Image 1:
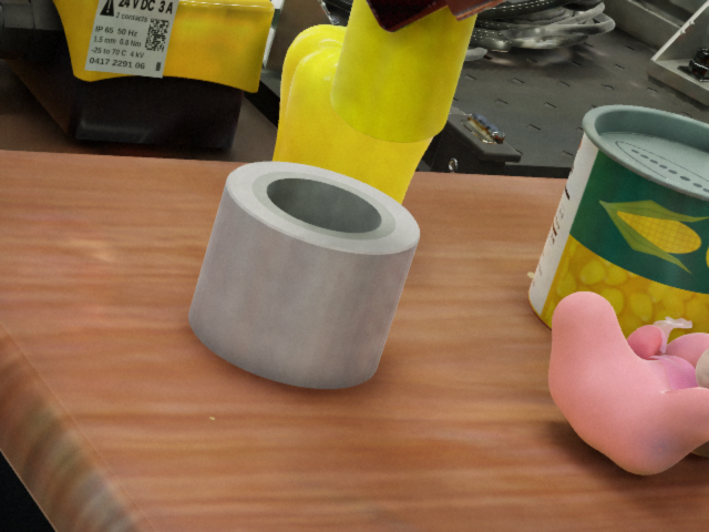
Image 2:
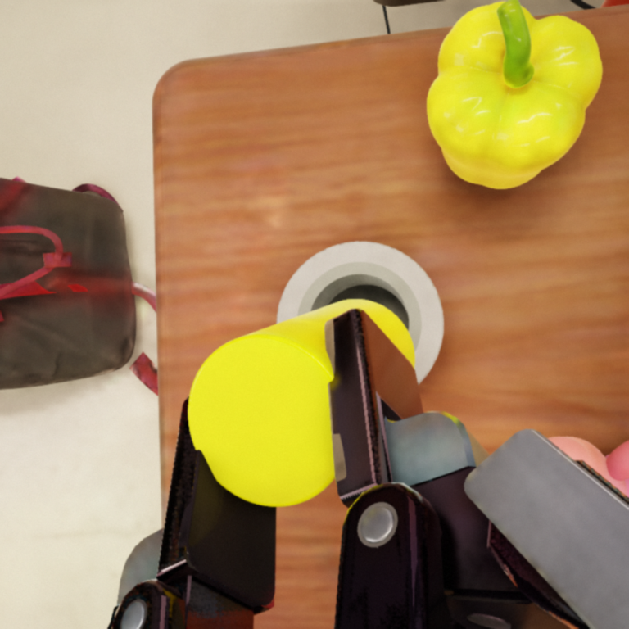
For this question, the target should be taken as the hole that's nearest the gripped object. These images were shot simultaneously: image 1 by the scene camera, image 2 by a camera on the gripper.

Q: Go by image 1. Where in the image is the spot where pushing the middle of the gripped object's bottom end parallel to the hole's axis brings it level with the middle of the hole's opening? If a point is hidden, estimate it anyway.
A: (351, 224)

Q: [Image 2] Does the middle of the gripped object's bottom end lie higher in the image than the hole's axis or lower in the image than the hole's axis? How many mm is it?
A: lower, 10.5 mm

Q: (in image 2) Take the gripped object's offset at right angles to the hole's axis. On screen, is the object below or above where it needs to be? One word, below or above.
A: below

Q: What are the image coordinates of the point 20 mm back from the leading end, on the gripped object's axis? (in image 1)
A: (406, 40)

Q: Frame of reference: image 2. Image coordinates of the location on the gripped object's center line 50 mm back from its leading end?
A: (282, 408)

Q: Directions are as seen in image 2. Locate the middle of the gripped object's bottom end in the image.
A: (357, 356)

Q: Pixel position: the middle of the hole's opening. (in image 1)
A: (324, 205)

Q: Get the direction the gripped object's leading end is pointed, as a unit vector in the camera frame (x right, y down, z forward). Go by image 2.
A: [0.33, -0.12, 0.94]

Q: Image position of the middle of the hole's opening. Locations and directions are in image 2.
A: (358, 323)

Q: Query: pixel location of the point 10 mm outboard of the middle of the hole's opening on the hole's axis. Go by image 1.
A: (335, 169)

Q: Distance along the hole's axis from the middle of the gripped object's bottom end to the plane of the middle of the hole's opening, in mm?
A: 32.5 mm

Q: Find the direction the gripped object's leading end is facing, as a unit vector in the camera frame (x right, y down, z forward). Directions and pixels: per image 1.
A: [-0.20, 0.76, 0.62]

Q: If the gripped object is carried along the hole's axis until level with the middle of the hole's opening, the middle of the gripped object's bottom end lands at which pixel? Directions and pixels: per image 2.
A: (367, 358)

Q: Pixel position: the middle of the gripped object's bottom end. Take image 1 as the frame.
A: (388, 107)

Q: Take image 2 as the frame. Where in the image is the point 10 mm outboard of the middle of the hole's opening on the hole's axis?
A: (354, 321)

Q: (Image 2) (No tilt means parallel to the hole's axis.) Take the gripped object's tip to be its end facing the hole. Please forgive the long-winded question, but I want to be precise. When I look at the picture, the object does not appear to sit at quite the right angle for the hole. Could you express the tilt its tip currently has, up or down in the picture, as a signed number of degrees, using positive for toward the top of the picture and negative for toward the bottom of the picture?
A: +12°

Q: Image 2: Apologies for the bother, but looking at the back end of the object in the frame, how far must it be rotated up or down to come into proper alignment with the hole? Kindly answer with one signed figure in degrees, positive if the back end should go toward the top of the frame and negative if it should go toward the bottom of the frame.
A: +12°
